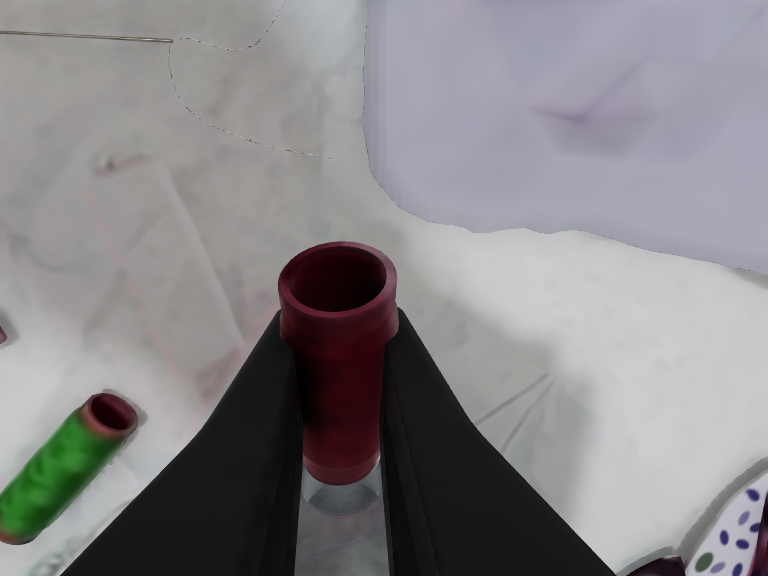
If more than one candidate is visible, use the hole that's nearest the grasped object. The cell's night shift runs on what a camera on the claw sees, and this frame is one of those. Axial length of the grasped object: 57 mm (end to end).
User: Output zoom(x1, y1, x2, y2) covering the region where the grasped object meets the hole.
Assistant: zoom(150, 196, 530, 576)
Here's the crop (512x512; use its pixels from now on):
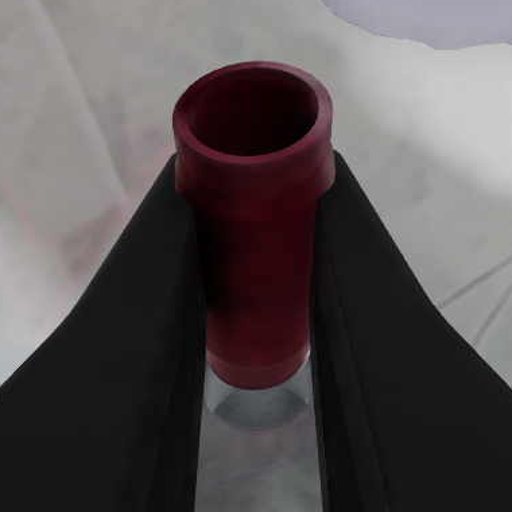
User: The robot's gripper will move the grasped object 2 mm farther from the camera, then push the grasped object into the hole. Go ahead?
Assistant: Not yet. That move goes the wrong way. Tilt the grasped object's back end 4.4° farther from the camera, pivoting on its leading end. Move the grasped object 2 mm closer to the camera. Then push it straight in.
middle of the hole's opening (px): (260, 380)
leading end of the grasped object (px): (259, 348)
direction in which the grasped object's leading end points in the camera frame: [-0.04, 0.59, 0.81]
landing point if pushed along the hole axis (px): (259, 367)
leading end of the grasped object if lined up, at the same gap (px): (260, 361)
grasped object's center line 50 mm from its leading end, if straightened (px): (260, 123)
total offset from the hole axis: 2 mm
